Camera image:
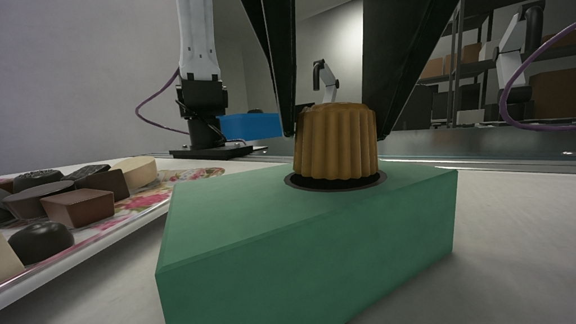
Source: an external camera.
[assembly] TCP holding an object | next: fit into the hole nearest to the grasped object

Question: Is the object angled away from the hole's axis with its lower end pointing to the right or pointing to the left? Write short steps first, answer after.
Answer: Lower end at [334, 168]
20 mm back along its center line: [334, 110]
If it were straight, that would be at [331, 110]
The difference has a component of 3.0 px to the right
At about 3.09 px/mm, that's 3.0 / 3.09 = 1.0 mm
Its tail end leans asin(1.0 / 20) = 3° that way, so its lower end points to the left
So: Left
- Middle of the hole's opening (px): [333, 175]
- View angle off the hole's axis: 75 degrees
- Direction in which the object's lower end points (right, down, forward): [0.03, 0.98, 0.18]
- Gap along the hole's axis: 1.7 mm
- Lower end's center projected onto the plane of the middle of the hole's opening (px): [334, 173]
